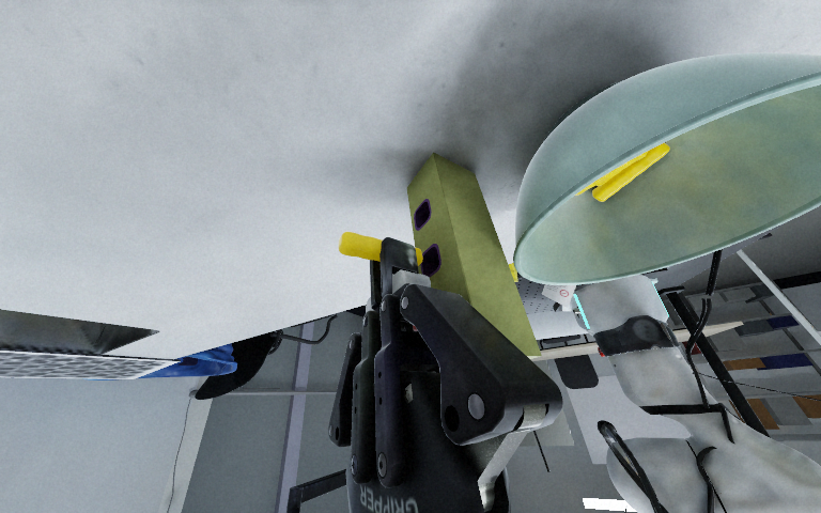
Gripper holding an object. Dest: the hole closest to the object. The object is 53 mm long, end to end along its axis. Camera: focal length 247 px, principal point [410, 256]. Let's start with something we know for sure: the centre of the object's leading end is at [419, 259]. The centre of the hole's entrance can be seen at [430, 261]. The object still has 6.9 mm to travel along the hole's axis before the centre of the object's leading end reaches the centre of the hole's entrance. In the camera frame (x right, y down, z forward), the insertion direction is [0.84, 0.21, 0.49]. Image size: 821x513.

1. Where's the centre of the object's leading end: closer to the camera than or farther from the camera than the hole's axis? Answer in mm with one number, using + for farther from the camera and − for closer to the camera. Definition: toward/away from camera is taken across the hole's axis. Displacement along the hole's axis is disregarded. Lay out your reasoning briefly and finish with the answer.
Leading end at [419, 259], hole at [430, 261]
Gap along the axis ≈ 6.9 mm
Pushed straight in, it lands at [427, 261]
Its miss has a component of 2.4 px farther from the camera
Scale that way ≈ 0.84 px/mm
Offset = 2.4 / 0.84 = 2.9 mm
Answer: 2.9
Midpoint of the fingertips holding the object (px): [393, 249]
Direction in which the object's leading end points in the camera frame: [0.85, 0.19, 0.50]
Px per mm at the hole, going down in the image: 1.5
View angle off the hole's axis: 56°
